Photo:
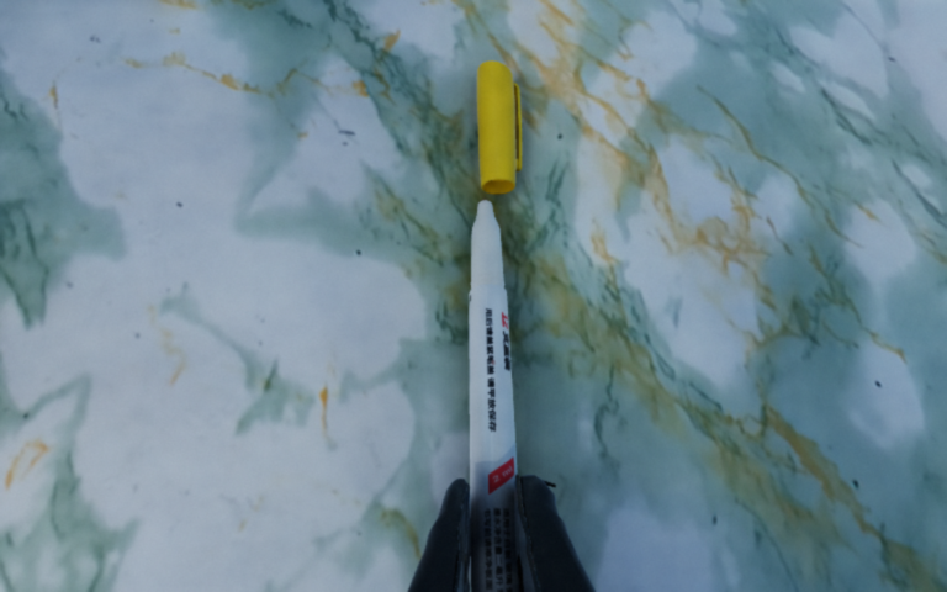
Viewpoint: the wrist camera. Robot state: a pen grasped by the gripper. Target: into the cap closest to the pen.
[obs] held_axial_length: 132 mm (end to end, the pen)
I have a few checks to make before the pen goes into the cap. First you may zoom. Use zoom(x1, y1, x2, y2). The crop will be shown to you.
zoom(420, 140, 570, 290)
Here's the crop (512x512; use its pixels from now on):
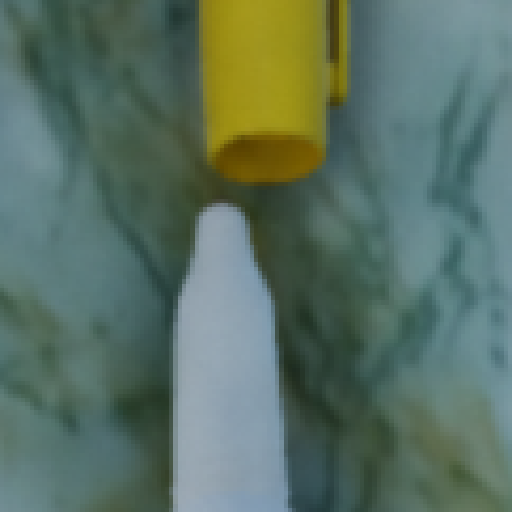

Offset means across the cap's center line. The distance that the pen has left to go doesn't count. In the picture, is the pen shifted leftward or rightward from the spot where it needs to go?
It's shifted leftward.

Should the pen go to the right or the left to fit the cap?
It should go to the right.

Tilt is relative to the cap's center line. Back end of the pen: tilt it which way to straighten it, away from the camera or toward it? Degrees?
Away from the camera, 15°

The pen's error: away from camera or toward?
Toward the camera.

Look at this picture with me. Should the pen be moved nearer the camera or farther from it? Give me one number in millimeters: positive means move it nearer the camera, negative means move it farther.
-3.8 mm

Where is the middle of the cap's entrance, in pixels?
[267, 159]

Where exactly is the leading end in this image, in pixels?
[220, 197]

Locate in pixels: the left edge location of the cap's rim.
[215, 161]

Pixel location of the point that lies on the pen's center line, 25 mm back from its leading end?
[228, 439]

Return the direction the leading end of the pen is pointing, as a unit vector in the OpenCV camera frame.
[-0.01, -0.87, 0.49]

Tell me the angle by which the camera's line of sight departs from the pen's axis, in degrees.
49 deg

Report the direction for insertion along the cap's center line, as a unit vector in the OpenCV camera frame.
[-0.01, -0.97, 0.25]

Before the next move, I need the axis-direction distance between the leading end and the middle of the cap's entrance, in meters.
0.0054 m

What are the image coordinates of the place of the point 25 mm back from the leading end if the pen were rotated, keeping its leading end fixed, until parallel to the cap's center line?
[226, 472]

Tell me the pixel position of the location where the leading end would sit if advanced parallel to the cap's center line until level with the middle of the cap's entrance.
[219, 140]
